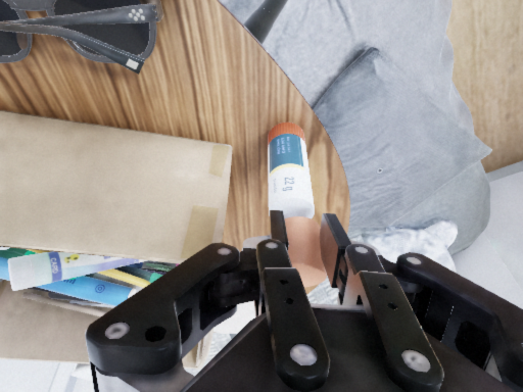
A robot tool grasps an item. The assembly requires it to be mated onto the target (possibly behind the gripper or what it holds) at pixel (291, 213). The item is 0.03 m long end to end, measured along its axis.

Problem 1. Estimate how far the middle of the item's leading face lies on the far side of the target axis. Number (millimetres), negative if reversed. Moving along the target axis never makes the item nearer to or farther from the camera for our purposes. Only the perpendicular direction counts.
6.6

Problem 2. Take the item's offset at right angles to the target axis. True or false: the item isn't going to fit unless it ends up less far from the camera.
True

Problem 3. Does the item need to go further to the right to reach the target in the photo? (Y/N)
N
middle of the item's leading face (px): (296, 231)
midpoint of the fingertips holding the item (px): (300, 228)
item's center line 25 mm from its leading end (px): (299, 269)
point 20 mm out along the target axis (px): (293, 241)
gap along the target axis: 8.4 mm
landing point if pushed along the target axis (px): (295, 219)
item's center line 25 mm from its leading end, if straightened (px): (299, 269)
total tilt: 0.7°
